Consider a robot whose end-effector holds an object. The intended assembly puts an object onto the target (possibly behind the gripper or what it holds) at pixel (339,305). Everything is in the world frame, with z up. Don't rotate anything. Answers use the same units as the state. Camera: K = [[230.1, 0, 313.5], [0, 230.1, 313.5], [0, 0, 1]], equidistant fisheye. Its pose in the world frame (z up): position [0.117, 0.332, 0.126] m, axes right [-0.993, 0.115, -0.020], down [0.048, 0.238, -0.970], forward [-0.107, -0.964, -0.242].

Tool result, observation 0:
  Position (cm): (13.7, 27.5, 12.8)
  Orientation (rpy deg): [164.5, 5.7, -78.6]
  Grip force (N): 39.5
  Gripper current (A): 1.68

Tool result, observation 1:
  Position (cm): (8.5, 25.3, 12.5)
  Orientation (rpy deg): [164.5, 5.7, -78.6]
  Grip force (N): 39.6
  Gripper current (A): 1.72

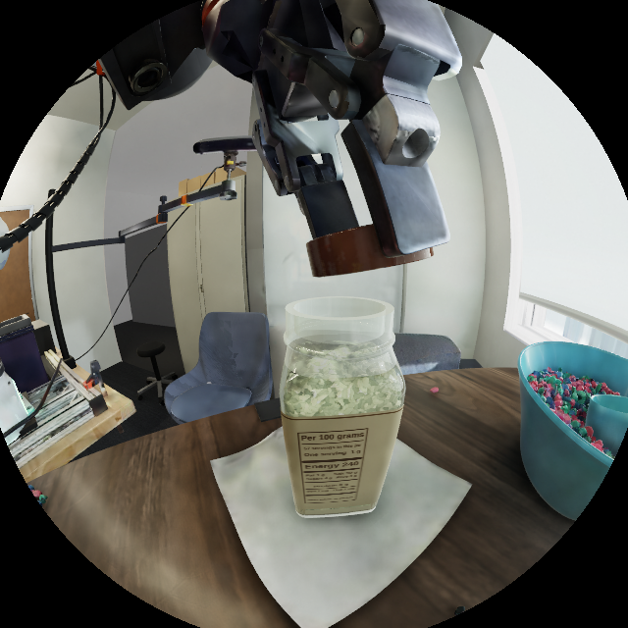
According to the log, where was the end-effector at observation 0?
(13.7, 27.5, 12.8)
